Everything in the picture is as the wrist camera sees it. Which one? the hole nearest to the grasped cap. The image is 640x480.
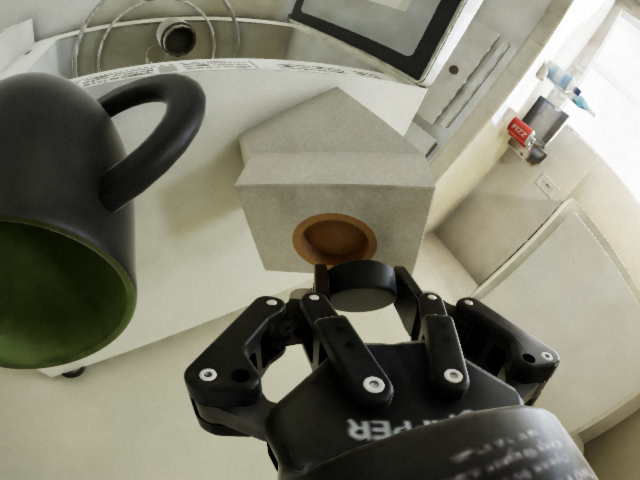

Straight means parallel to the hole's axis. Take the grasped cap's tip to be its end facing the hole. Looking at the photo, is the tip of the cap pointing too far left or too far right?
It's pointing too far left.
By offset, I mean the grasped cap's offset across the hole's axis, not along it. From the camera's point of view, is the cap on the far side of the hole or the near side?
The far side
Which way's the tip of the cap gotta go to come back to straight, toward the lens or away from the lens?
Away
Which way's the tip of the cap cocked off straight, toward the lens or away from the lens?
Toward
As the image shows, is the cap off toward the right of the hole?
Yes
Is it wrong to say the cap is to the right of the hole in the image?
No
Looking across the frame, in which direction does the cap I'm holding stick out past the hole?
To the right.
